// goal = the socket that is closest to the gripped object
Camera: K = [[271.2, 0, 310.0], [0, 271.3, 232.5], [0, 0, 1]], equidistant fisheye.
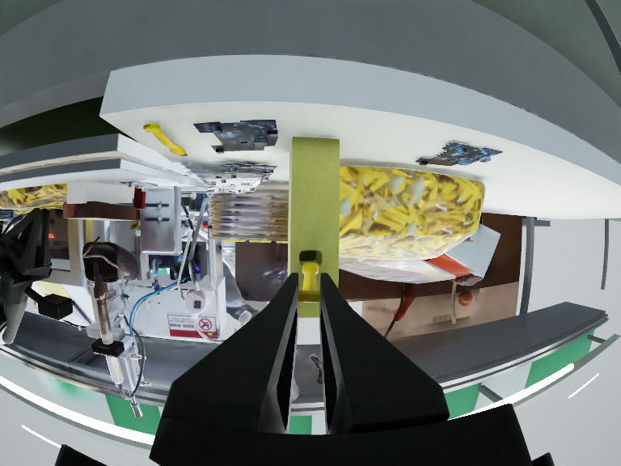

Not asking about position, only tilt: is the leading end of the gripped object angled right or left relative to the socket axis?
Right

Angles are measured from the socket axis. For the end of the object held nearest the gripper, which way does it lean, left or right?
left

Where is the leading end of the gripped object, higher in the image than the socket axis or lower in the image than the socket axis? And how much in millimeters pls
3.4 mm lower

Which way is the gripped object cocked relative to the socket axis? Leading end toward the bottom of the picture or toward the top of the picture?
Up
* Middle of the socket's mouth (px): [310, 258]
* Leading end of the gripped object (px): [310, 263]
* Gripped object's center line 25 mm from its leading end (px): [310, 273]
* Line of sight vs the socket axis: 9.1°

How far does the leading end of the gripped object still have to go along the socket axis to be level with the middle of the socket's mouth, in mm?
Unclear when looking along the axis: roughly 0 to 8 mm. A look from the side would help.
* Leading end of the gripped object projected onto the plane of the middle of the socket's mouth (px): [310, 263]
